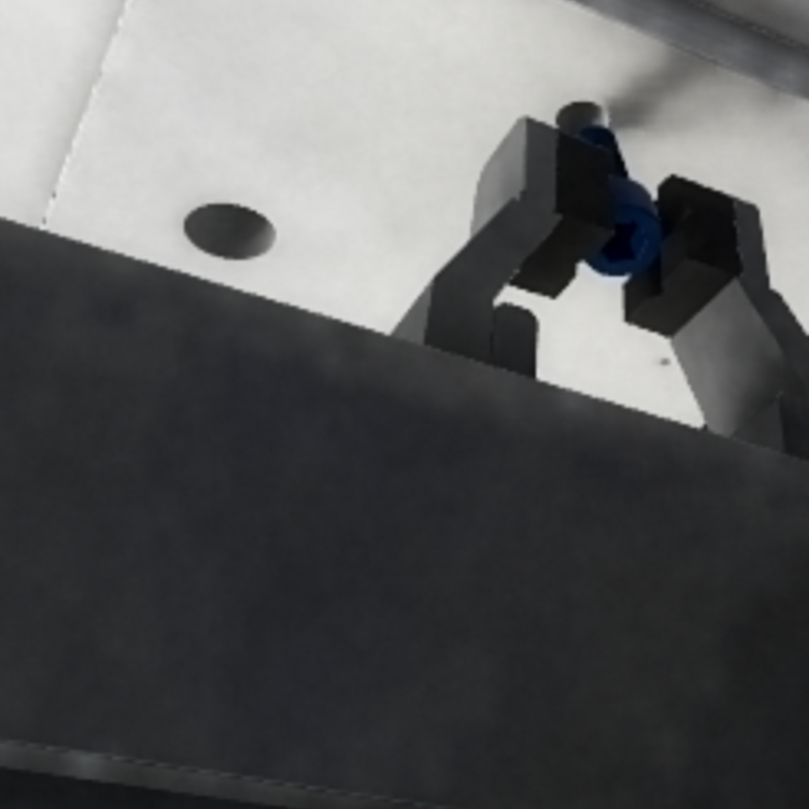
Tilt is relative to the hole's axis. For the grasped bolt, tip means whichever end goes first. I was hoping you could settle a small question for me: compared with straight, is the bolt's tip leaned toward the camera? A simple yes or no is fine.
No

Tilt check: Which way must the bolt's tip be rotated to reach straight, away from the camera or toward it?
The tip must be rotated 18° toward the camera.

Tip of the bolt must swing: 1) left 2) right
2

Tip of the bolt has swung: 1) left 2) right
1

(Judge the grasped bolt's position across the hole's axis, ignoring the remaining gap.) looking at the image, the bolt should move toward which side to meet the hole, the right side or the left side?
the left side
